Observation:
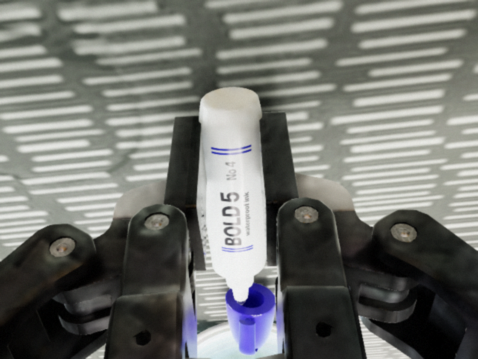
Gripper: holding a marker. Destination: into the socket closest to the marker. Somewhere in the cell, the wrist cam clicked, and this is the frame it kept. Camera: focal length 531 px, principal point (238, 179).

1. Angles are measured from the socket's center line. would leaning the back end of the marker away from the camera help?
yes

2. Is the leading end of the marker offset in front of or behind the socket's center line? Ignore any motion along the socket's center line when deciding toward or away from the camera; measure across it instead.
in front

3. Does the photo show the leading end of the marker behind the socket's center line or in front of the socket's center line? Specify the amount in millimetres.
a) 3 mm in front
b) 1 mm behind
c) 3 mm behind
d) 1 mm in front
a

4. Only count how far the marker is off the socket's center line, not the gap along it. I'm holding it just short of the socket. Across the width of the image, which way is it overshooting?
To the left.

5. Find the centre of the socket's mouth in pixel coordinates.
(250, 298)

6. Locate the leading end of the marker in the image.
(241, 304)

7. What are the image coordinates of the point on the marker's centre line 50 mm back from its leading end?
(237, 246)

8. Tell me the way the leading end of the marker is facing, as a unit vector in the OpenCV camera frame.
[0.03, 0.61, 0.79]

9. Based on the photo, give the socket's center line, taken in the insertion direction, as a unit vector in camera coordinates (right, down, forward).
[0.02, 0.63, 0.78]

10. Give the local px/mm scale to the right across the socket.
2.2

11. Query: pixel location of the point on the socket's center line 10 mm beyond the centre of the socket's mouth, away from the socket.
(250, 288)

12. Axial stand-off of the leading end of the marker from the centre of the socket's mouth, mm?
1 mm

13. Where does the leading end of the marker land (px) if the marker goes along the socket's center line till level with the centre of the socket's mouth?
(241, 305)

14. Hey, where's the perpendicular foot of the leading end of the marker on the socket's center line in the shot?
(250, 297)

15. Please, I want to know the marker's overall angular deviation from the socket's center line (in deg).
2°
